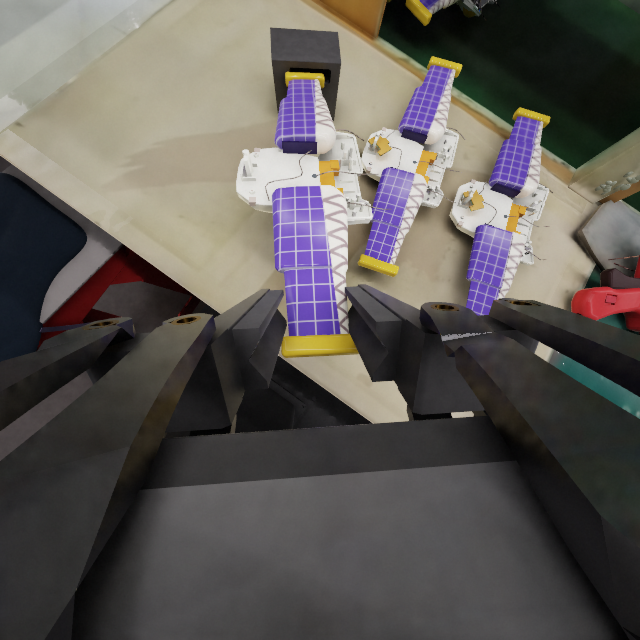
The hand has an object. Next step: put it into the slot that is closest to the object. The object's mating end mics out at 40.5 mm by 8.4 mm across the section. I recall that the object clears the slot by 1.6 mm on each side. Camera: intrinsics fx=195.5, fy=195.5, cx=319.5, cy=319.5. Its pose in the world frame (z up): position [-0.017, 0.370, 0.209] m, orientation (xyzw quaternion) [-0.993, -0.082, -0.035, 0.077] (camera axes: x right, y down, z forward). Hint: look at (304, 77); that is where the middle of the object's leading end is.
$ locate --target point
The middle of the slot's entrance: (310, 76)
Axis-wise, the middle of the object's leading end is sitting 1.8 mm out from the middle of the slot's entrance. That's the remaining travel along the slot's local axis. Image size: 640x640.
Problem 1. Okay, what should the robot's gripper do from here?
Swing the object's rear end 13.4 degrees further from the camera, pivoting on its leading end. Move the object 6 mm to the right. Then slide it straight in.
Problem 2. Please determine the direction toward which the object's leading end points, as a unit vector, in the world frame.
[-0.19, 0.95, -0.23]
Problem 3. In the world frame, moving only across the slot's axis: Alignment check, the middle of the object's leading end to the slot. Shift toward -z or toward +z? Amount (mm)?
+z, 1 mm
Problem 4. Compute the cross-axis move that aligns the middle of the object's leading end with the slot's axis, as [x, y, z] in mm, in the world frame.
[5.6, 1.3, 0.6]
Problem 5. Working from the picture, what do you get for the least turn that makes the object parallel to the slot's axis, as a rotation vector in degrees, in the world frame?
[13, 3, 2]
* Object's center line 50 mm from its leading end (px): (306, 102)
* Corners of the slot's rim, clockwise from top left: (288, 67), (331, 69), (329, 84), (289, 82)
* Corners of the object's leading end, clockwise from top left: (285, 71), (324, 72), (323, 84), (286, 82)
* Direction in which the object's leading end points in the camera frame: [-0.06, -0.93, 0.37]
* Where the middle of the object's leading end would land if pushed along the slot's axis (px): (304, 76)
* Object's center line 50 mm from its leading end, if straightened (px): (307, 117)
